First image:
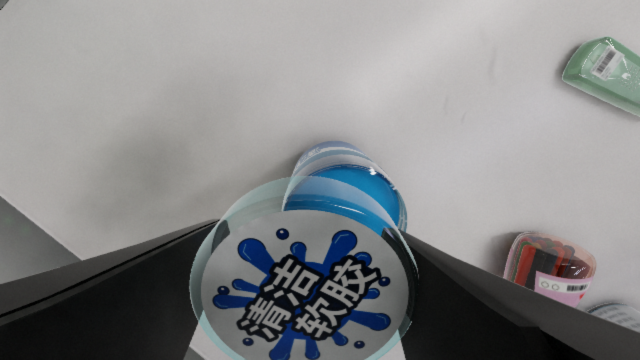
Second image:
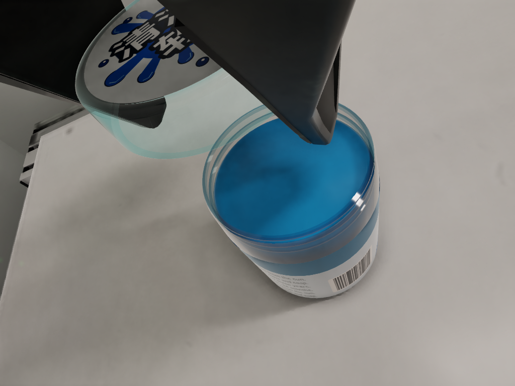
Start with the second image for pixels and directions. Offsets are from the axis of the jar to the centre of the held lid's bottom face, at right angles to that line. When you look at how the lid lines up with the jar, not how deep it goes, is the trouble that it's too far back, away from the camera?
Yes
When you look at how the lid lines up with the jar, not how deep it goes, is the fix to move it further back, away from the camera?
No
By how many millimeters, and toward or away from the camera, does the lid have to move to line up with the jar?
14.7 mm toward the camera.
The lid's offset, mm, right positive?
-9.9 mm
